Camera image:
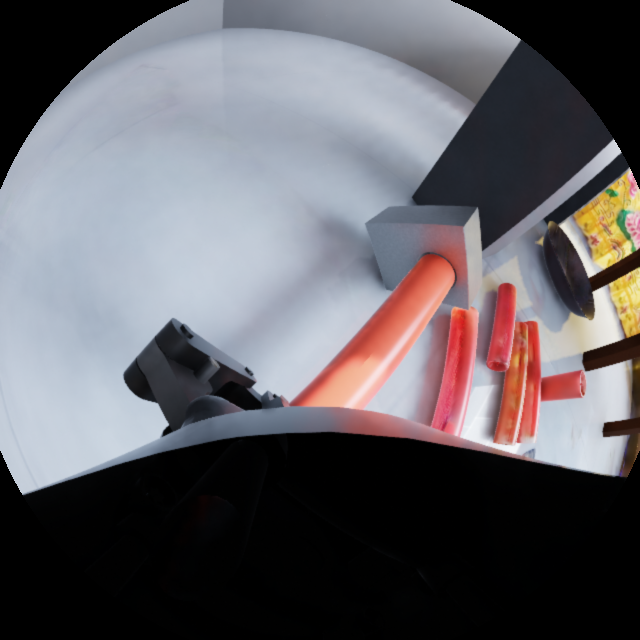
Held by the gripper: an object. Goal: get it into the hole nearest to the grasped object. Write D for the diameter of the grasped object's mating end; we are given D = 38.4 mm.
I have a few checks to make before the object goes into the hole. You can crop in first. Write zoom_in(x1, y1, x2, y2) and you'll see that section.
zoom_in(340, 230, 520, 410)
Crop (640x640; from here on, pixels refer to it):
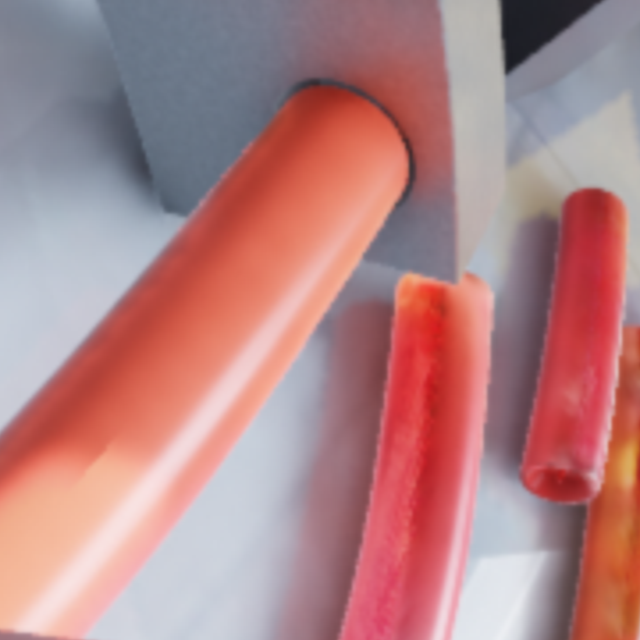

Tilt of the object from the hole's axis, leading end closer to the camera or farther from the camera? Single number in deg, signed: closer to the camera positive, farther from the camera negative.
1

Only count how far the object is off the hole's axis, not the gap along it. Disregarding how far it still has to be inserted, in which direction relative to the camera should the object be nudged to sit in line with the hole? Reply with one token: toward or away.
away

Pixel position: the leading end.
(343, 147)

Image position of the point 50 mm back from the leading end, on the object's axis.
(253, 266)

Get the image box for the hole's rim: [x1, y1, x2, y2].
[270, 78, 415, 217]

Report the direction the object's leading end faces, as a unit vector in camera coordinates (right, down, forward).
[0.68, -0.65, 0.33]

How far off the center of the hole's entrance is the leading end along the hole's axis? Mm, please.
1 mm

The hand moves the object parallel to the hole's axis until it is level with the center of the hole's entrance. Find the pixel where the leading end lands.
(344, 146)

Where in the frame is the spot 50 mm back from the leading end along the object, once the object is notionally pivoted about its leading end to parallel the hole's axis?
(254, 263)

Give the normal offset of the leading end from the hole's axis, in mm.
2 mm
